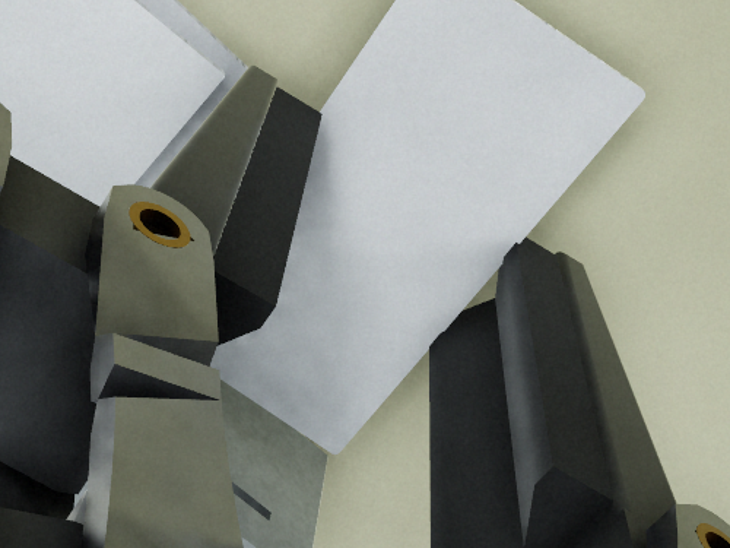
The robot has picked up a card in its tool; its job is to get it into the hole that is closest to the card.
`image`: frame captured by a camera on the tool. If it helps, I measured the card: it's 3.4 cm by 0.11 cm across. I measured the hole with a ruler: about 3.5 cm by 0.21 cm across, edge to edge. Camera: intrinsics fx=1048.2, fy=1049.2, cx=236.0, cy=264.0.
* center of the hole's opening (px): [191, 454]
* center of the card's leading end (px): [251, 397]
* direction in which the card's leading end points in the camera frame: [-0.50, 0.72, 0.48]
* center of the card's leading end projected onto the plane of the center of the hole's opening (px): [208, 432]
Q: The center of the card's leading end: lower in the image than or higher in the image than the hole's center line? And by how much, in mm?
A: 1 mm higher
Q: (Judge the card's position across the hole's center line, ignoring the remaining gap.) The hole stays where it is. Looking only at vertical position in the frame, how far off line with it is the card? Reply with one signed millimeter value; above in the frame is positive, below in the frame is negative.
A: +1 mm
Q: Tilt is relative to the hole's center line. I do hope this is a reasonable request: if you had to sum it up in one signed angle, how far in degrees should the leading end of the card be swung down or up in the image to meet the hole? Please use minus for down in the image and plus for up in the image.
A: +10.7°
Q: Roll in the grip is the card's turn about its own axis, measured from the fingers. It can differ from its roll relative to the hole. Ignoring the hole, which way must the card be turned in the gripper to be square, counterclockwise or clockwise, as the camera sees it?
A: It must be turned counterclockwise in the gripper.
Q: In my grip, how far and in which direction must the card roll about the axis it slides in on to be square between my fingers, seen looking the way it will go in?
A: 6.5° counterclockwise
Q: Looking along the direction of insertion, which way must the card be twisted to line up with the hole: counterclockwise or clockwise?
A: counterclockwise
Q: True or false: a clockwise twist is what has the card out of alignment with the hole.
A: True
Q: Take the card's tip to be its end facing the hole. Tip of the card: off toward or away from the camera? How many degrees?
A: Away, 1.7°
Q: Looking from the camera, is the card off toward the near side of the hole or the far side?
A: Far side
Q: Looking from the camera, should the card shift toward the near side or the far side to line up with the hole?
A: Near side
